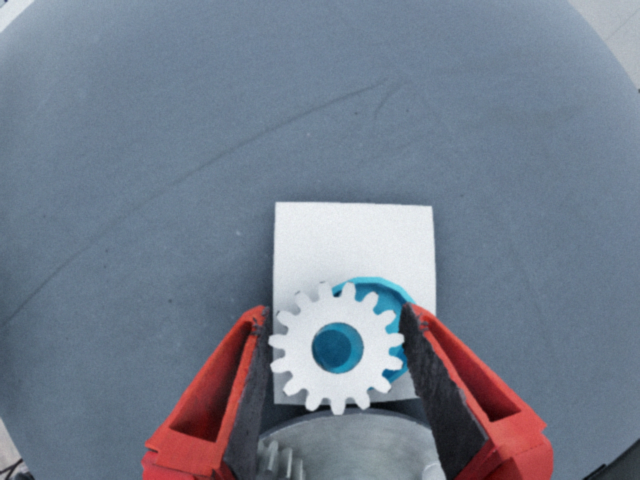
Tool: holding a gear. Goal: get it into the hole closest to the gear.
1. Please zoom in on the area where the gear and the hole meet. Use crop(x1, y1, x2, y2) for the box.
crop(200, 220, 460, 480)
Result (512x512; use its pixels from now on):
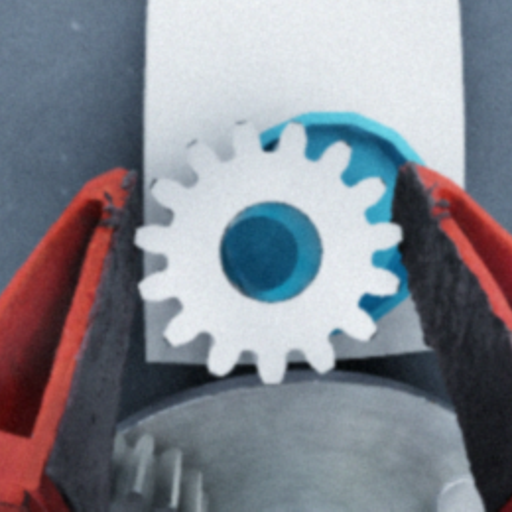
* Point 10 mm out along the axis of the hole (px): [340, 235]
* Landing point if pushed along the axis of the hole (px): [255, 244]
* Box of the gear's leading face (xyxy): [151, 150, 364, 359]
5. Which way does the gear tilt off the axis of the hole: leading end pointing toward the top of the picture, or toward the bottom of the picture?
Down
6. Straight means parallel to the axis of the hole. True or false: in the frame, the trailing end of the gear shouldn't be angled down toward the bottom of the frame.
False
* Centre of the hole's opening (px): [329, 226]
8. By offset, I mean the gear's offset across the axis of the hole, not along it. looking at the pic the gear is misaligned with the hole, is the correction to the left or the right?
to the right
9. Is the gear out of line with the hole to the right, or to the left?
left
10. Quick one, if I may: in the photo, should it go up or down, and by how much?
Up, 3.3 mm
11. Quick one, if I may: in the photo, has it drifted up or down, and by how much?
Down, 3.3 mm
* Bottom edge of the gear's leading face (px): [260, 359]
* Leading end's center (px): [259, 253]
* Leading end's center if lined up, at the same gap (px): [339, 235]
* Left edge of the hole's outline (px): [223, 229]
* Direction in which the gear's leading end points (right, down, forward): [-0.03, 0.38, 0.92]
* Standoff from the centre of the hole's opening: 9.5 mm
